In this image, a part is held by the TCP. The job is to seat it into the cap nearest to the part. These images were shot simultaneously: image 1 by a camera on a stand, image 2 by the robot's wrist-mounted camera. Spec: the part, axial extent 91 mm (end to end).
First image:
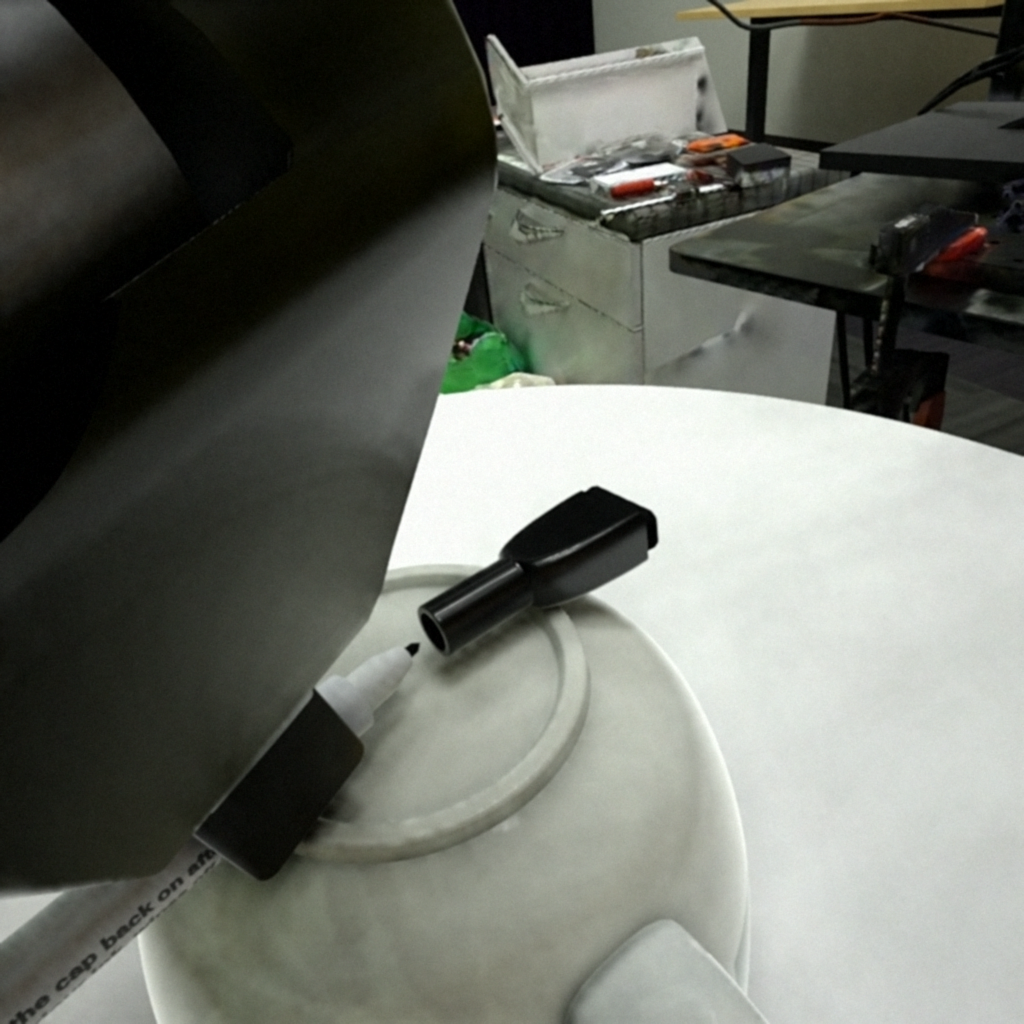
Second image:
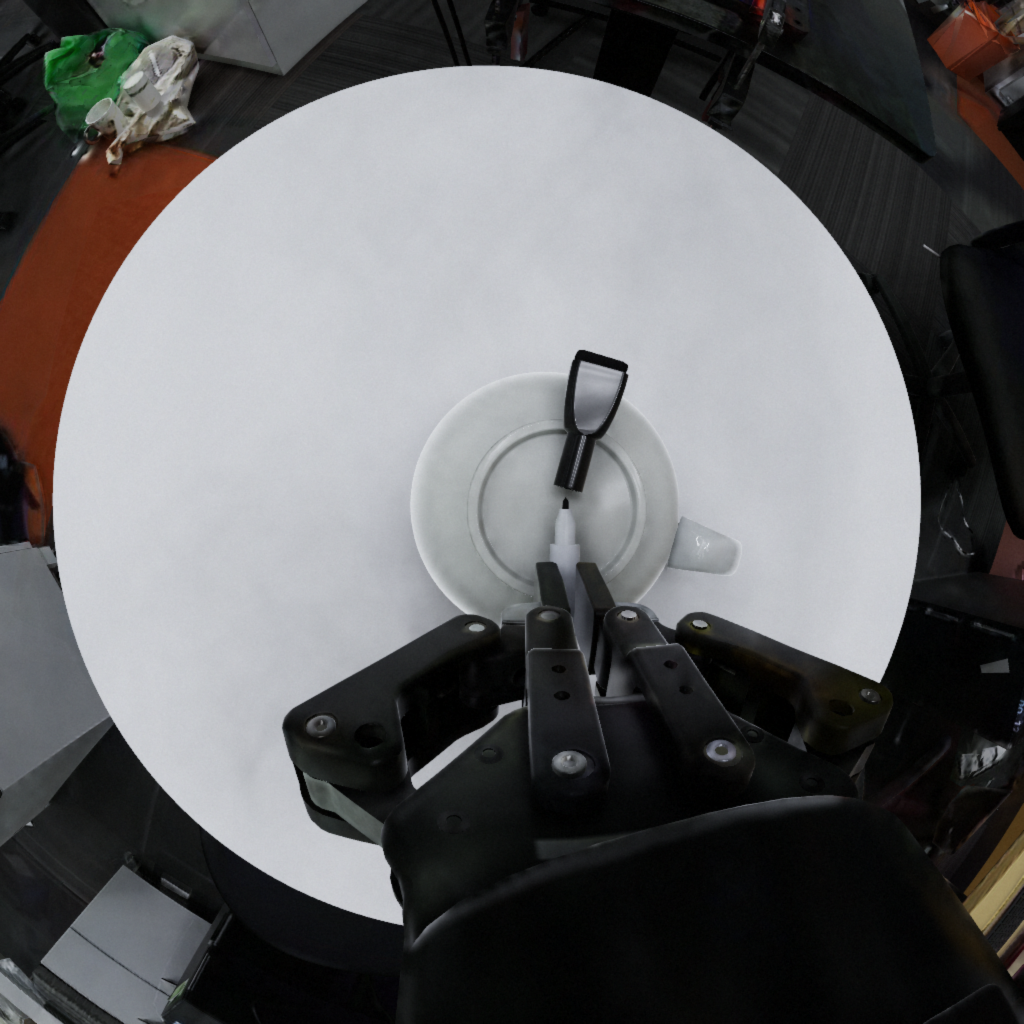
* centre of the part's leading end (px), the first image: (420, 642)
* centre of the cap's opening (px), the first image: (433, 632)
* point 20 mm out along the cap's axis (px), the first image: (330, 694)
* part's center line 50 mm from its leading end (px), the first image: (155, 867)
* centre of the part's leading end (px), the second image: (565, 497)
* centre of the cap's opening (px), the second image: (567, 488)
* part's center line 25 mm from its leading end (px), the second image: (564, 571)
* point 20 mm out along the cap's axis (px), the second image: (551, 546)
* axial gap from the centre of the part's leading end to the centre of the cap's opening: 2.8 mm
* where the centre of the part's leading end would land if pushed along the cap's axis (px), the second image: (567, 489)
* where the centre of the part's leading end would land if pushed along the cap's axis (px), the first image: (433, 634)
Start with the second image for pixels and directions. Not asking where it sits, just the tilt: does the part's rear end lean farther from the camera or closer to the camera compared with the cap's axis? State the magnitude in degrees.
closer, 1 degree
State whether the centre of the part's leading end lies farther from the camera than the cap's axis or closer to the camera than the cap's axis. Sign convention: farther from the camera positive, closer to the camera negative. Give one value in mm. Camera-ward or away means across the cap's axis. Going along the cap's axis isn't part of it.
0.4
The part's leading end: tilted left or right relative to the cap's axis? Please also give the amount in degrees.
left, 15 degrees
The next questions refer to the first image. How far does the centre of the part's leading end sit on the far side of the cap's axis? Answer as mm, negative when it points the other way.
0.2
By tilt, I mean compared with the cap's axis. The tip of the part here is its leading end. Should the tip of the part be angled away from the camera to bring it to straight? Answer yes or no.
no
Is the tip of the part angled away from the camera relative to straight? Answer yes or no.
yes
